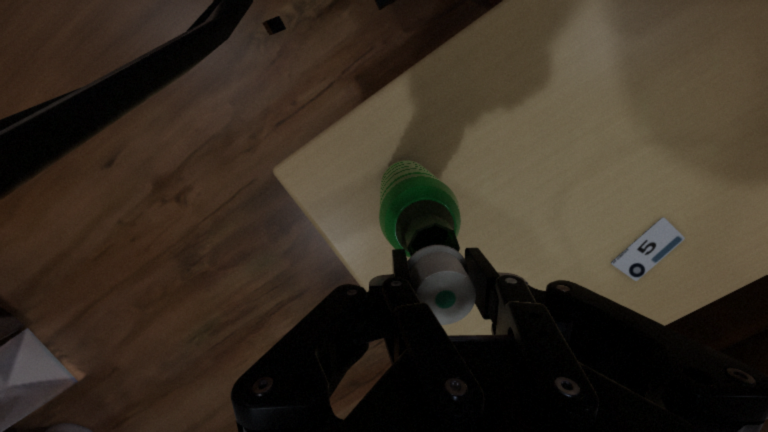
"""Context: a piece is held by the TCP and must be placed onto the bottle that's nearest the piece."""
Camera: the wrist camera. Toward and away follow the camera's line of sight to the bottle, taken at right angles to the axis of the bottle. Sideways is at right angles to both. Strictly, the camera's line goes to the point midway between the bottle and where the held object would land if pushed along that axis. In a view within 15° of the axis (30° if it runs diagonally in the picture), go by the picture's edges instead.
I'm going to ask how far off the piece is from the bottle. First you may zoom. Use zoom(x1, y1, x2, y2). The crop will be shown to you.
zoom(360, 220, 500, 360)
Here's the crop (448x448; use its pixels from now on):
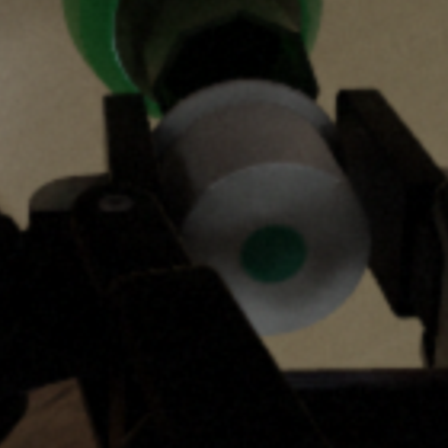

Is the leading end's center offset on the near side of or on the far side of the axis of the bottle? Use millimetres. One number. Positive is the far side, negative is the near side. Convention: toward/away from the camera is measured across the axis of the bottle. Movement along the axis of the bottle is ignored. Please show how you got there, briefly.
Leading end at (240, 173), bottle at (235, 89)
Gap along the axis ≈ 5.6 mm
Pushed straight on, it lands at (234, 159)
Its miss has a component of 64.1 px to the far side
Scale that way ≈ 5.21 px/mm
Offset = 64.1 / 5.21 = 12.3 mm
Answer: 12.3

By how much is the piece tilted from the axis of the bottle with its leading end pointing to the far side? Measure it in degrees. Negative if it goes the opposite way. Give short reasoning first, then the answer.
Leading end at (240, 173)
20 mm back along its center line: (268, 240)
If it were straight, that would be at (264, 235)
The difference has a component of 7.1 px to the far side
At about 5.85 px/mm, that's 7.1 / 5.85 = 1.2 mm
Its rear end leans asin(1.2 / 20) = 3° that way, so its leading end points to the near side
Answer: -3

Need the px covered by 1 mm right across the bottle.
5.8
